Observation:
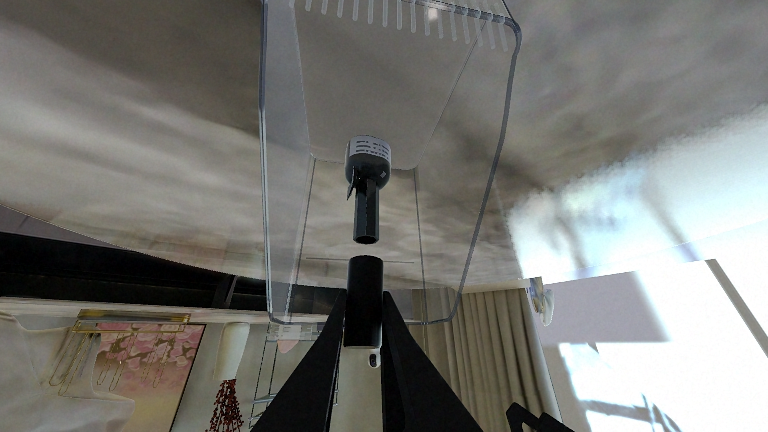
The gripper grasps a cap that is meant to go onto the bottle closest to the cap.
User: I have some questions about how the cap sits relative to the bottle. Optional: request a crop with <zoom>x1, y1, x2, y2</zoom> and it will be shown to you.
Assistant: <zoom>300, 200, 480, 380</zoom>
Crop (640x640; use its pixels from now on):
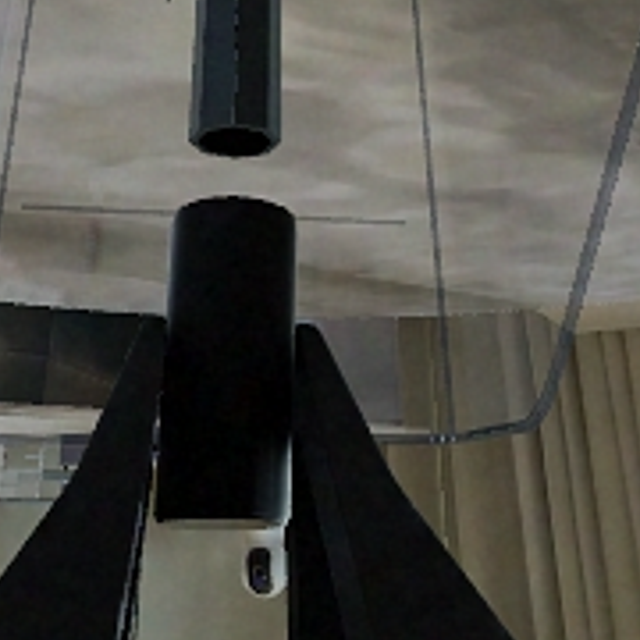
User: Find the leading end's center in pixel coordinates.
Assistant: (234, 221)
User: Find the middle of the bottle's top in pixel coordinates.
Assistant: (234, 142)
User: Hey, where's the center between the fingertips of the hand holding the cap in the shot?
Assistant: (228, 343)
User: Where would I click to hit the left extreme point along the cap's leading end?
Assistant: (171, 219)
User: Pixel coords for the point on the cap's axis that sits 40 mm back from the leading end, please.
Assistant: (222, 492)
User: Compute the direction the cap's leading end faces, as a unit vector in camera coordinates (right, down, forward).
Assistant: [0.00, -0.83, 0.55]
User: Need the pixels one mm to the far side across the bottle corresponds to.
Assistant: 2.2
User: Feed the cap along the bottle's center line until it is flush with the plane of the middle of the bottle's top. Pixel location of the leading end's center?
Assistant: (236, 141)
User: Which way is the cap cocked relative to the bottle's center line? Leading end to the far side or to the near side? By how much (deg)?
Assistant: far side, 6 degrees
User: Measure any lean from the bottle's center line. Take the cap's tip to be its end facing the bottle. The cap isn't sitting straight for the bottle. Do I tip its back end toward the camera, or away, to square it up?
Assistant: Away
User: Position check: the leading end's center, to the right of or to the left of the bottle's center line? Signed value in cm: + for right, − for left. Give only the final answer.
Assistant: +0.03
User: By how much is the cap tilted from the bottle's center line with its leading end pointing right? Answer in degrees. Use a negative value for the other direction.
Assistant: +1
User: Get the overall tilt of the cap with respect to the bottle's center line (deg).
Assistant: 6 degrees
